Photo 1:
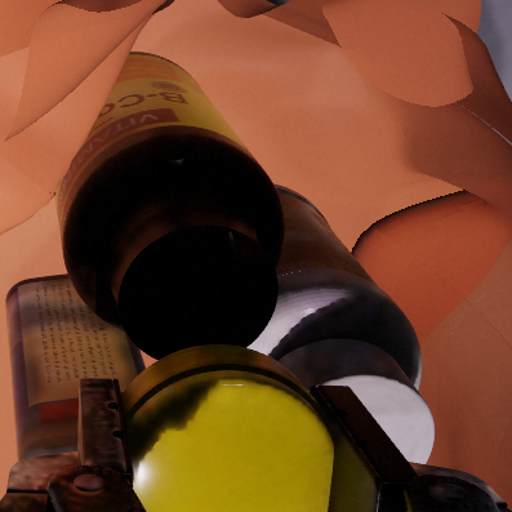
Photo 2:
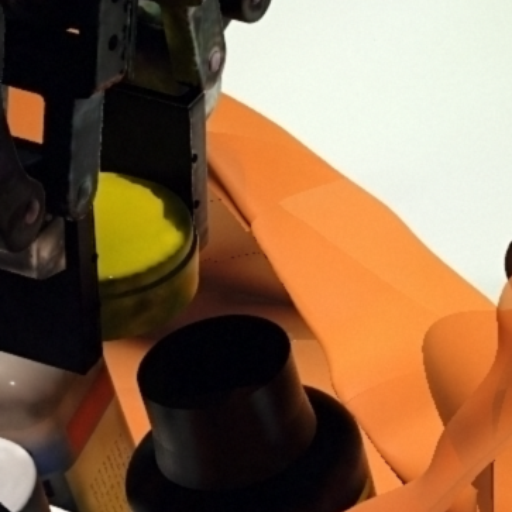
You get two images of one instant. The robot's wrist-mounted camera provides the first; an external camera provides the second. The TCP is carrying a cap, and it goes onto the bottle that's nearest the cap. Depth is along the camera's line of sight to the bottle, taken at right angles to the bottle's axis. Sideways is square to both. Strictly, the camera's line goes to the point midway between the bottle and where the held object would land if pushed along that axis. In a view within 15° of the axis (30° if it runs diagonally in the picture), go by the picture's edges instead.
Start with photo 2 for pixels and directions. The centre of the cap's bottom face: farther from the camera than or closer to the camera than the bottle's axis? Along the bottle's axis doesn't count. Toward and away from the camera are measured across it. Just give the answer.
farther
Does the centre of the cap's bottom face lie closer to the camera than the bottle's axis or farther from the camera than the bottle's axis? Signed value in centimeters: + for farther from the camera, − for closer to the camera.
1.23
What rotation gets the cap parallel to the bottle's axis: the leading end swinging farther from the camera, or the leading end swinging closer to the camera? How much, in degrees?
closer, 3°
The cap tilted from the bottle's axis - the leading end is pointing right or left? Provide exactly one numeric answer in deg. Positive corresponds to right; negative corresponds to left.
-10
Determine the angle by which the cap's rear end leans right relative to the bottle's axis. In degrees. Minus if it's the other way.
10
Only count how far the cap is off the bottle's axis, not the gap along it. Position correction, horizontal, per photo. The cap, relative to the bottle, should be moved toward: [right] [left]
Right
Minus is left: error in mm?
-17.4 mm
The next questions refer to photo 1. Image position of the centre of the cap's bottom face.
(213, 443)
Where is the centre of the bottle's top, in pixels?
(198, 298)
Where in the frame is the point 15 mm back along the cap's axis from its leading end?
(228, 485)
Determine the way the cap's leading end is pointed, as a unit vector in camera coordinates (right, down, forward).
[0.02, -0.25, 0.97]
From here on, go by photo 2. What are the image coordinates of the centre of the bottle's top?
(213, 361)
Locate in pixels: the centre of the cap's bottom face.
(97, 283)
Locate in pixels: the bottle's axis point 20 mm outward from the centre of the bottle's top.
(189, 279)
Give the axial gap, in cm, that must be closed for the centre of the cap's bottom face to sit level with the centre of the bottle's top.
1.76 cm
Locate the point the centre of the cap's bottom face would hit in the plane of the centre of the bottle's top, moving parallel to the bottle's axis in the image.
(120, 353)
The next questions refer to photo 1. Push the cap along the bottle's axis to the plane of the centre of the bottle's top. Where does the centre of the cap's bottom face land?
(194, 389)
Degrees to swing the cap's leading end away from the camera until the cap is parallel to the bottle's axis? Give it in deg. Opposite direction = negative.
-11
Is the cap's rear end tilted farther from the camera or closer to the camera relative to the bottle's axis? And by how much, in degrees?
closer, 11°
